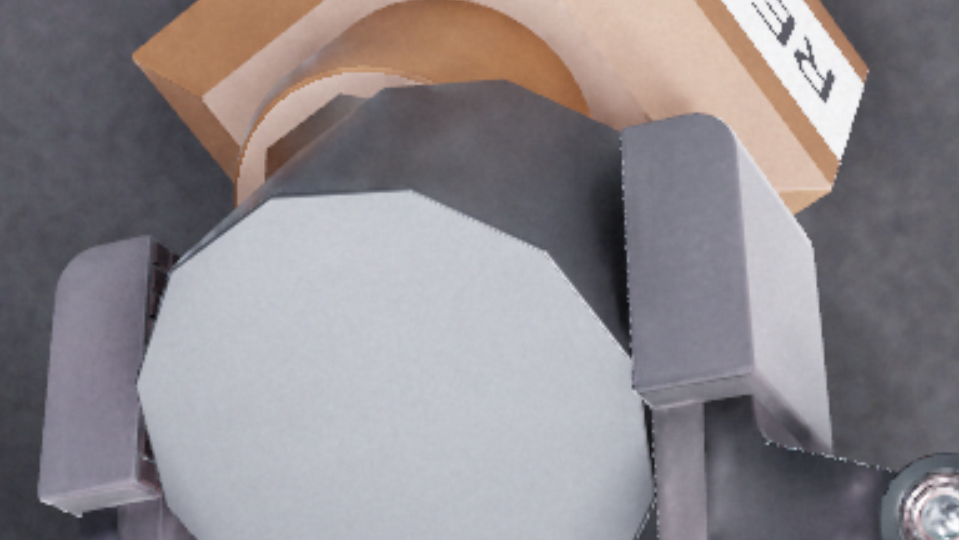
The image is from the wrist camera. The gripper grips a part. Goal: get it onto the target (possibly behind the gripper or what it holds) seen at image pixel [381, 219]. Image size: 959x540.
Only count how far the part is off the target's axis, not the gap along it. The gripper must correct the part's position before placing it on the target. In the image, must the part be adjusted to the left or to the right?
To the left

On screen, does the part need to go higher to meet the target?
Yes

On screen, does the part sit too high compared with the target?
No
